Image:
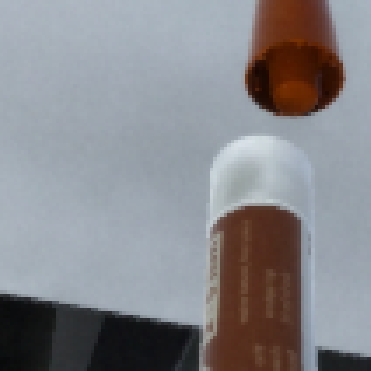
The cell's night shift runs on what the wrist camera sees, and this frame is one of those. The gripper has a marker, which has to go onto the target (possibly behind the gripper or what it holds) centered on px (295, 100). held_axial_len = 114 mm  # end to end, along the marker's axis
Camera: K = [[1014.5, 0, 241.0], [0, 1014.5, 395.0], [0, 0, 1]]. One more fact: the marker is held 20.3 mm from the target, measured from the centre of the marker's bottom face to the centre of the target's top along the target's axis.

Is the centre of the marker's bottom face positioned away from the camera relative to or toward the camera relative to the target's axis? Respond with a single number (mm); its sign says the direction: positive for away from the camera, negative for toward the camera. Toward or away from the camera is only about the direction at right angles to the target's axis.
-2.7
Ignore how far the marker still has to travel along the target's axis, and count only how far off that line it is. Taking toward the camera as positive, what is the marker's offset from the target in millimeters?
2.7 mm
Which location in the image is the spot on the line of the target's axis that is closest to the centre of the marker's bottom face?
[299, 182]
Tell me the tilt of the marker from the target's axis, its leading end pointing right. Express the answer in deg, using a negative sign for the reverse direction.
1
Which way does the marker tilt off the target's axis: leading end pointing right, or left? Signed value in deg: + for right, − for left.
1
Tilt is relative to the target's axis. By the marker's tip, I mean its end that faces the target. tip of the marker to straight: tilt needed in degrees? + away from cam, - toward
-6°
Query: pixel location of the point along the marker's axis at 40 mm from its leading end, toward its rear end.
[258, 350]
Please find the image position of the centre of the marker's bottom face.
[261, 173]
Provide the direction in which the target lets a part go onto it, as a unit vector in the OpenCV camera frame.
[0.00, -0.87, 0.50]
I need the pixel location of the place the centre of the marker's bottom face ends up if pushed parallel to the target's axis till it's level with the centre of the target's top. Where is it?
[260, 90]
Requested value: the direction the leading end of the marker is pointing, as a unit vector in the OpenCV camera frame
[0.02, -0.81, 0.59]
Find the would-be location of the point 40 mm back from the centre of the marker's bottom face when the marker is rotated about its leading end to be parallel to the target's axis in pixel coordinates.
[264, 367]
